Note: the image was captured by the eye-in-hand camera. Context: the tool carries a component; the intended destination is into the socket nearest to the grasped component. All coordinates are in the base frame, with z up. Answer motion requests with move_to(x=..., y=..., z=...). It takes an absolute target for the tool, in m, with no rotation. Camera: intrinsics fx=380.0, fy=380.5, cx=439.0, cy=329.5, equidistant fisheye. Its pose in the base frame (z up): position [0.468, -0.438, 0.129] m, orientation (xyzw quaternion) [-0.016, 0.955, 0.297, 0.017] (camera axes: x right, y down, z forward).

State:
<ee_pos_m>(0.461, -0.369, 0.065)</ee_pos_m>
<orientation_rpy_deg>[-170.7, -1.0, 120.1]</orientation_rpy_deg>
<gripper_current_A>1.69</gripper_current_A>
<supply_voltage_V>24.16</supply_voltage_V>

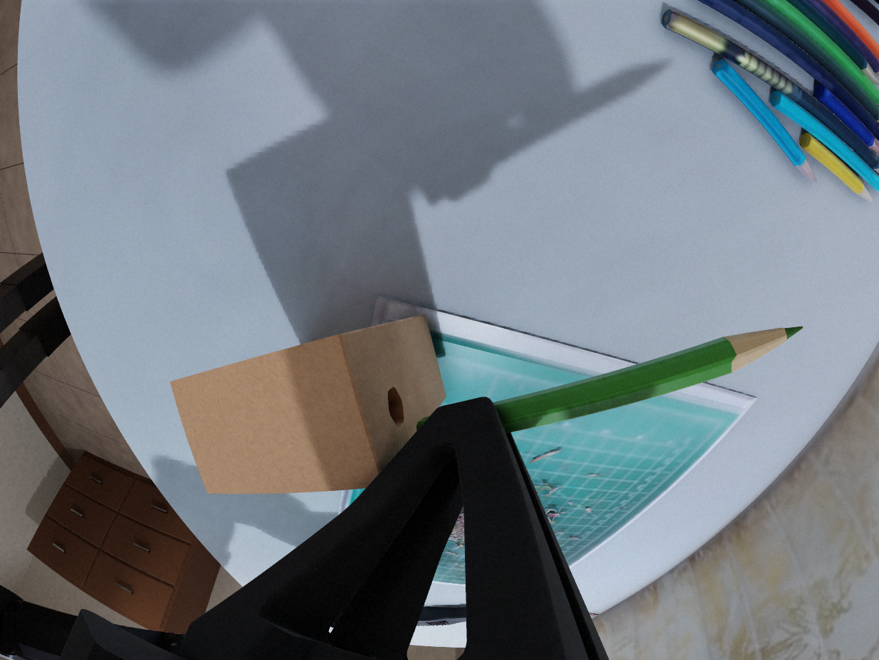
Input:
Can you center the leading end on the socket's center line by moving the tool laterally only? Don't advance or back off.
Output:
move_to(x=0.463, y=-0.375, z=0.061)
